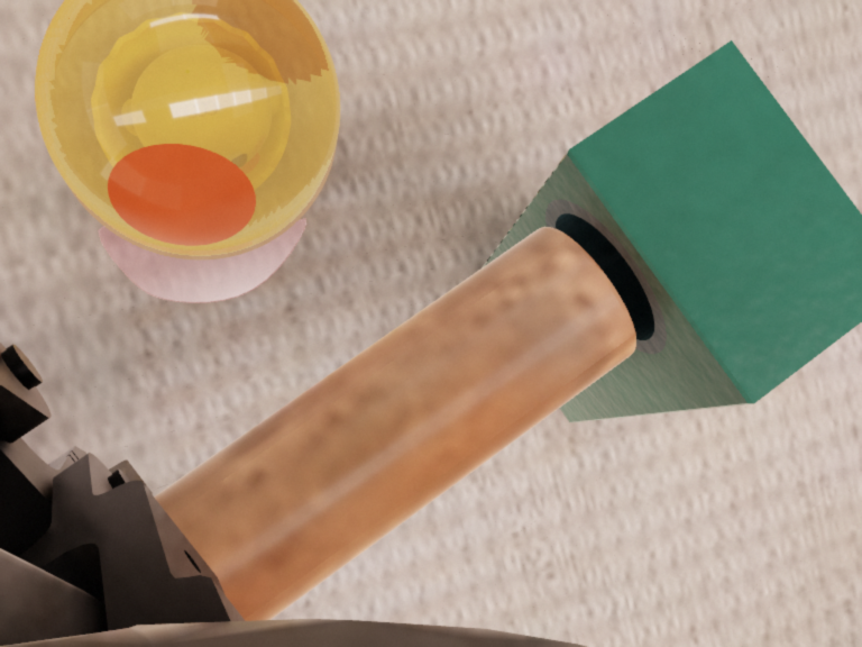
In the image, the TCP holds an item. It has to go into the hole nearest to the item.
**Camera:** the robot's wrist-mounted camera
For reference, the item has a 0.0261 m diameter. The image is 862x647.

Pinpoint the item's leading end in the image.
(587, 289)
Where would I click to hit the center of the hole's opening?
(602, 277)
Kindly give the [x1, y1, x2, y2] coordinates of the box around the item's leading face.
[539, 224, 639, 352]
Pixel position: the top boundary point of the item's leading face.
(541, 227)
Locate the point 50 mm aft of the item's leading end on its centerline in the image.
(342, 464)
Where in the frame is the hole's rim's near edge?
(626, 261)
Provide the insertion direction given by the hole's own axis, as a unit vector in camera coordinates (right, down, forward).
[0.81, -0.56, 0.15]
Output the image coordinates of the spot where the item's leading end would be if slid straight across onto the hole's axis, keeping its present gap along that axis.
(571, 300)
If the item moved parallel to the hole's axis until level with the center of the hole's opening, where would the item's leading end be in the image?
(621, 265)
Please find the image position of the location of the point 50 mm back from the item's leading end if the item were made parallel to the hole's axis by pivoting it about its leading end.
(340, 463)
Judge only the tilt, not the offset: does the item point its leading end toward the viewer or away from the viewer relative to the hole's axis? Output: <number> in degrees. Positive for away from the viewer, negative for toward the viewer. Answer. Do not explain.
-1
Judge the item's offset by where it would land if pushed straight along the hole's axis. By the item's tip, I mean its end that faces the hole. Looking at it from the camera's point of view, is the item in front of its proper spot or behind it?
front
